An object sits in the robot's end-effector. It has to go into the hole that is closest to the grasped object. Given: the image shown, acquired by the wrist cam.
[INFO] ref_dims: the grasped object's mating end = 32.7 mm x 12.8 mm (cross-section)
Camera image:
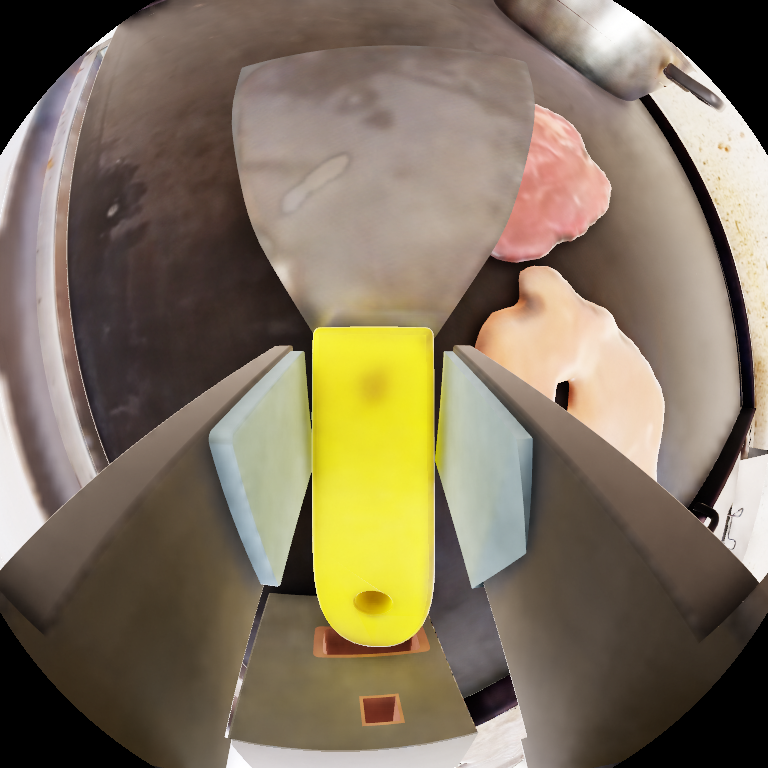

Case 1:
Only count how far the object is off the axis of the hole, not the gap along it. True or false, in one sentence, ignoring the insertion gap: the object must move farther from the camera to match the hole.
True, it must move farther from the camera.

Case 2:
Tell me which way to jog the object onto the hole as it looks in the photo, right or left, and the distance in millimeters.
Left, 1.7 millimeters

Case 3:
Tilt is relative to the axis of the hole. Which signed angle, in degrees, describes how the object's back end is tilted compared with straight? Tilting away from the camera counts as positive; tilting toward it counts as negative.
-7°

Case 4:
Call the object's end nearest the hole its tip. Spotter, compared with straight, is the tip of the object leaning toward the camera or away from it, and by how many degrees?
Away from the camera, 7°

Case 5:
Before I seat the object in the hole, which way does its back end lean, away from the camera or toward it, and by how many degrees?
Toward the camera, by 7 degrees.

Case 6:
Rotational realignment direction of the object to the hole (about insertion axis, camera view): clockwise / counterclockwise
counterclockwise
